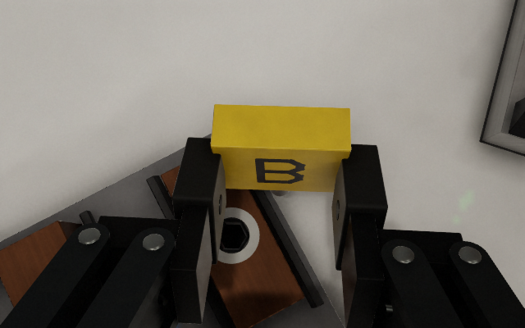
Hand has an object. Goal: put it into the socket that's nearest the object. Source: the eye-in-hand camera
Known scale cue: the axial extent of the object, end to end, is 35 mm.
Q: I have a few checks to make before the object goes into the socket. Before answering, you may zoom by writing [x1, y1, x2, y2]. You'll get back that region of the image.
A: [180, 70, 380, 270]
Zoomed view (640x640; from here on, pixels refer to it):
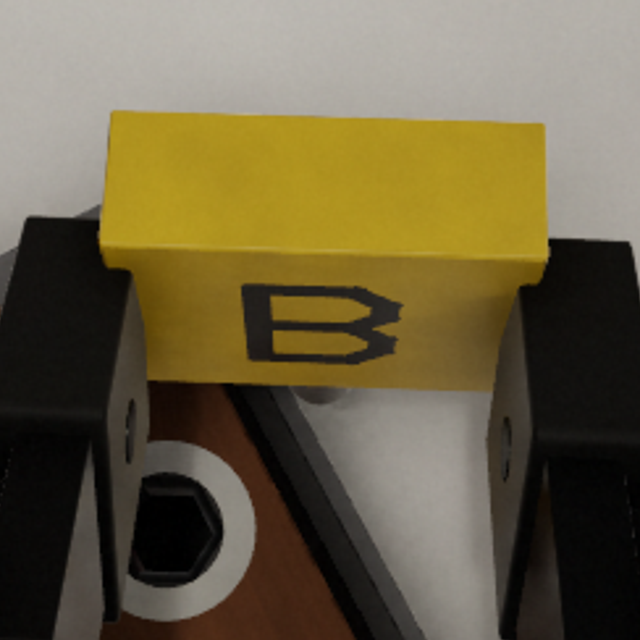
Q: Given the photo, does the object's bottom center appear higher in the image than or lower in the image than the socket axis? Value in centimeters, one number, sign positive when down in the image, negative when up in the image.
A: -1.2
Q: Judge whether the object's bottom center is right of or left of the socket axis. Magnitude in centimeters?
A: right, 1.2 cm
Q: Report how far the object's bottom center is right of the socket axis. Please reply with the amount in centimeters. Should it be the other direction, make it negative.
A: 1.2
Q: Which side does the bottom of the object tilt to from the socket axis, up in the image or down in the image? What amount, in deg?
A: down, 13°
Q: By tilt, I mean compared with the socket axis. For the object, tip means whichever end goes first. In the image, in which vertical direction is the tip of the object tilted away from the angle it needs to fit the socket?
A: Down
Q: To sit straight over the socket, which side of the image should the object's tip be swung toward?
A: Left
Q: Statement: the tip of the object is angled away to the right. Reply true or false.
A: true
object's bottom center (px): (320, 378)
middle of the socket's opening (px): (166, 530)
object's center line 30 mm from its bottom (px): (323, 217)
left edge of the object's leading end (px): (287, 379)
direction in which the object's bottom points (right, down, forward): [0.02, 0.37, 0.93]
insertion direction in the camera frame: [-0.04, 0.16, 0.99]
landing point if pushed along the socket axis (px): (318, 383)
